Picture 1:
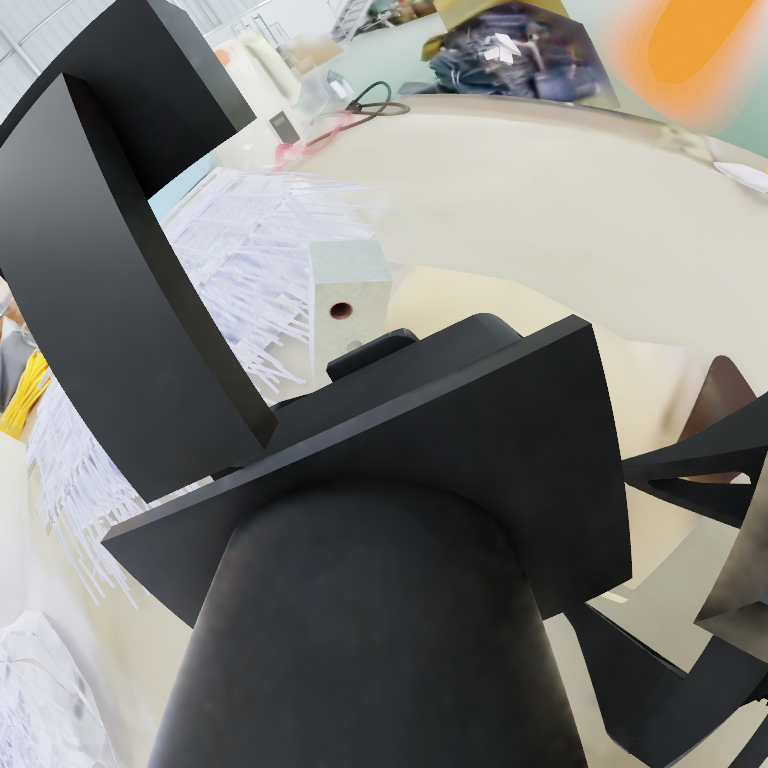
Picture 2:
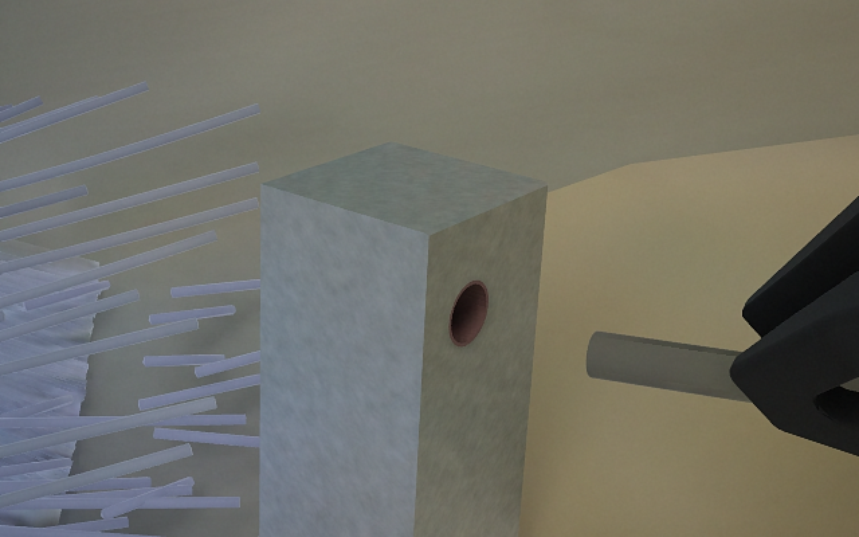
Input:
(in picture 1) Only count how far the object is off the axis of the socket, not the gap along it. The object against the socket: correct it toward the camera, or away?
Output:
toward the camera
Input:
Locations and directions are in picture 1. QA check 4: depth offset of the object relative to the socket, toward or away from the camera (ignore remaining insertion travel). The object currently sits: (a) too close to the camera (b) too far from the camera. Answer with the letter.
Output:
b
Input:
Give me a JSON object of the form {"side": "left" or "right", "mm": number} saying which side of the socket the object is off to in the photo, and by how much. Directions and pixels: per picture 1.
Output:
{"side": "right", "mm": 2.6}
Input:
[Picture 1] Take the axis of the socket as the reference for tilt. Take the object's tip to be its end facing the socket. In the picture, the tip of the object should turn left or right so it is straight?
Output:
right
